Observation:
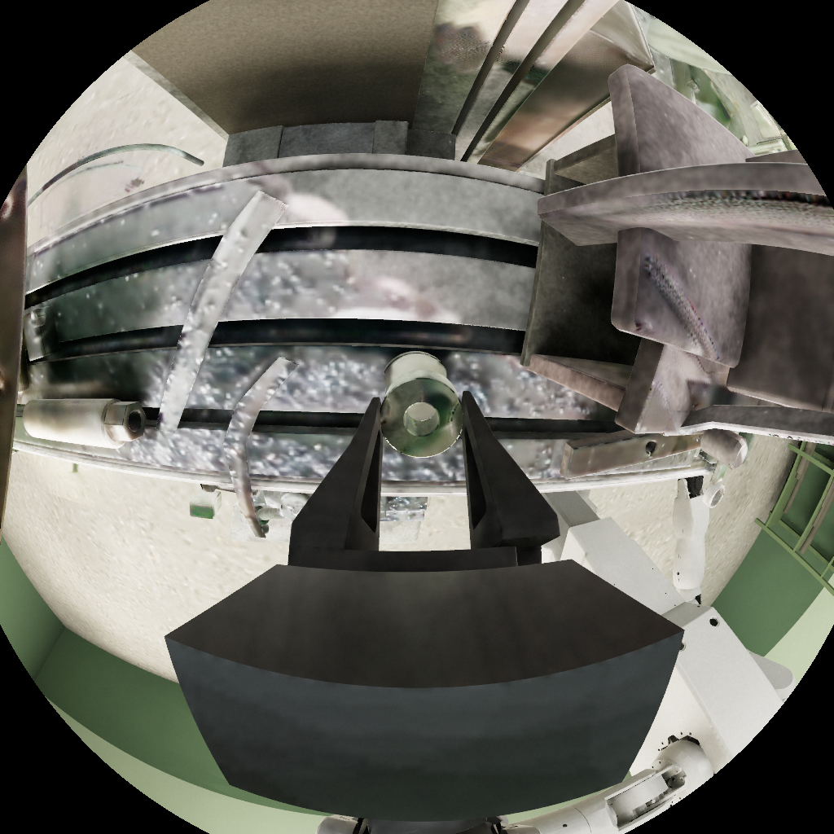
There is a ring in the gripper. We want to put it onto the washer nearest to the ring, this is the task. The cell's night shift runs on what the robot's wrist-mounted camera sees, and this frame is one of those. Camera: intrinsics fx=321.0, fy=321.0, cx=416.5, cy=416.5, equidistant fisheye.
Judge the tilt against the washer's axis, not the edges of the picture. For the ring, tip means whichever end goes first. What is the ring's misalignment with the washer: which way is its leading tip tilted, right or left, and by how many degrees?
Right, 5 degrees
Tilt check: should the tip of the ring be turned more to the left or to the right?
left
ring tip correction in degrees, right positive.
-5
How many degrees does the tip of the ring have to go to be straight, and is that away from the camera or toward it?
3°, toward the camera
